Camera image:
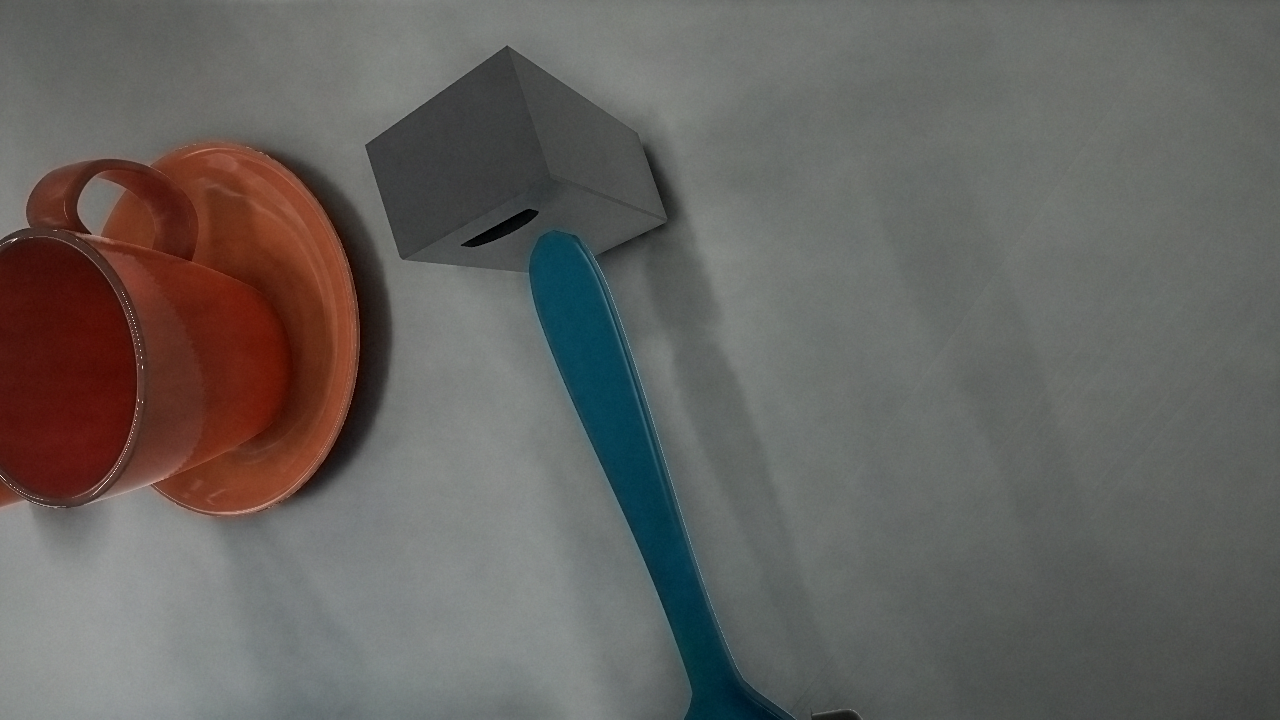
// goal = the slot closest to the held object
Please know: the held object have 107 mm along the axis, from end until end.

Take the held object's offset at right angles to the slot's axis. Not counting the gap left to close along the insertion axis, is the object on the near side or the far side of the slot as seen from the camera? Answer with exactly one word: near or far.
near
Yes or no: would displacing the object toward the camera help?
No
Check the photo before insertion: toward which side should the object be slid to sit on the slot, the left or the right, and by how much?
The left, 6.6 mm
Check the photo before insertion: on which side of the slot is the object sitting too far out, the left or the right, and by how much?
The right, 6.6 mm
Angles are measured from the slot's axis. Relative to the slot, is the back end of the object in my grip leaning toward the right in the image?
Yes
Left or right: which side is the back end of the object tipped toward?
Right
